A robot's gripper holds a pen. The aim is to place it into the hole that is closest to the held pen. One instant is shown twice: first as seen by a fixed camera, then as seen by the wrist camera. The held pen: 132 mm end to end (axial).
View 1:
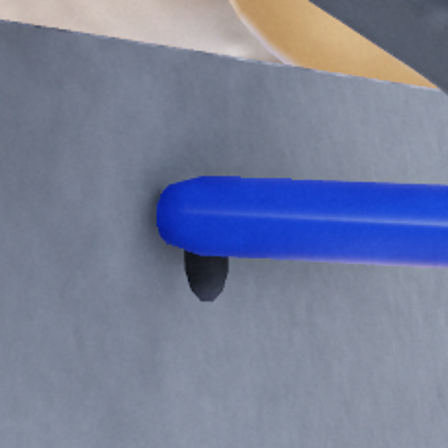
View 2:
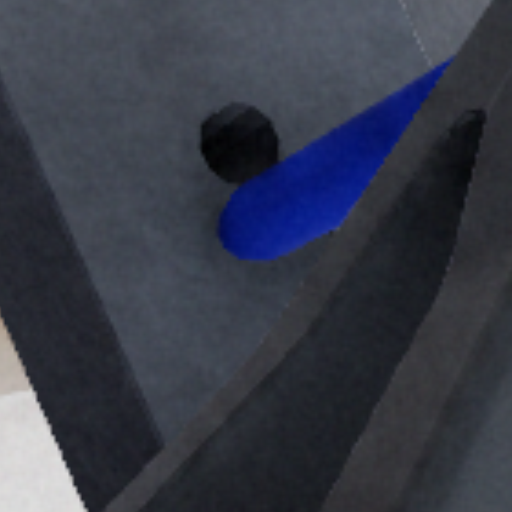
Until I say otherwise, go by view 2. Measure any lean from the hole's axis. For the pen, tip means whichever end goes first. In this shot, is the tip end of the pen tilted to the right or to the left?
It's tilted to the left.
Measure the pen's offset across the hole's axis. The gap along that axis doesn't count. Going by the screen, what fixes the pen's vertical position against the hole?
Bring it higher
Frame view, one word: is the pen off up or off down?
down
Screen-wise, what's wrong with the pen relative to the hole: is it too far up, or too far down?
It's too far down on the screen.
